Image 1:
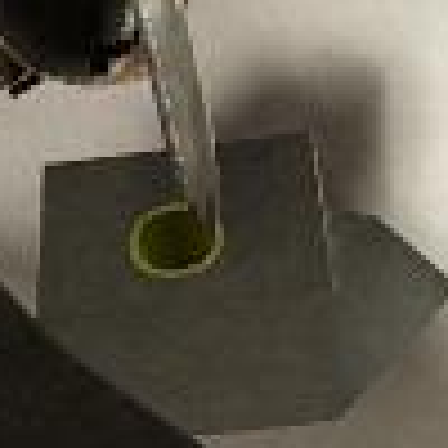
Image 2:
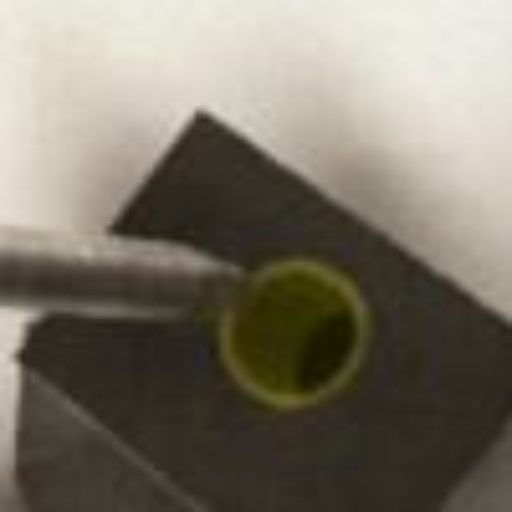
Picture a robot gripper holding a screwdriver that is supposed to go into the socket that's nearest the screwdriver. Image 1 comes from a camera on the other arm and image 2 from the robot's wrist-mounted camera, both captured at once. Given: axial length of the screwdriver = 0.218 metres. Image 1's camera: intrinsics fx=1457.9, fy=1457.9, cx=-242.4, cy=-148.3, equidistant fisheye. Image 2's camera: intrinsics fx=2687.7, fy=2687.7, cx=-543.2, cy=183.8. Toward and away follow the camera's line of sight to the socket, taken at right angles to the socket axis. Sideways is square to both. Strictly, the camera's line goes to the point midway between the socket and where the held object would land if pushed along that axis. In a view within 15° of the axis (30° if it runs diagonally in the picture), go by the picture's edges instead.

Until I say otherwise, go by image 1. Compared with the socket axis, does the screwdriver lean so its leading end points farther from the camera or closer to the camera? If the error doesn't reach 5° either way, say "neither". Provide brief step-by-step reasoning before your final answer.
Leading end at (210, 238)
20 mm back along its center line: (180, 102)
If it were straight, that would be at (193, 120)
The difference has a component of 21.9 px farther from the camera
At about 6.46 px/mm, that's 21.9 / 6.46 = 3.4 mm
Its rear end leans asin(3.4 / 20) = 10° that way, so its leading end points closer to the camera
Final answer: Closer

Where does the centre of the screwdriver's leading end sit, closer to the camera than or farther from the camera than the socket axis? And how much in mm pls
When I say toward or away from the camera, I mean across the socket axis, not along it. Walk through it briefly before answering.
Image 1: leading end at (210, 238), socket at (176, 239)
Image 2: leading end at (257, 290), socket at (293, 332)
Let g be the gap along the axis, d the offset away from image 1's camera, and s the offset to the right in image 1
s ≈ 4.0 mm
In image 1 it looks -0.6 mm out along the axis: 0.65 g + 0.76 d - 0.01 s = -0.6
In image 2 it looks -1.4 mm across the axis (down is positive): 1.0 d - 0.04 s = -1.4
Solving: g = 0.6 mm, d = -1.2 mm
Final answer: 1.2 mm closer
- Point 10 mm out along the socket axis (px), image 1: (167, 183)
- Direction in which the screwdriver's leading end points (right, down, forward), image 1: [0.32, 0.88, 0.35]
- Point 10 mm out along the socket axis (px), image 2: (245, 305)
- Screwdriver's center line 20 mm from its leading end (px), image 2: (143, 279)
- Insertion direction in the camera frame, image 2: [0.59, 0.24, 0.77]
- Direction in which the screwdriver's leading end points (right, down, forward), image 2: [0.63, 0.07, 0.77]
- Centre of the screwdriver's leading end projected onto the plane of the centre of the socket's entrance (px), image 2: (260, 292)
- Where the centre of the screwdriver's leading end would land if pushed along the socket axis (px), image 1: (210, 241)
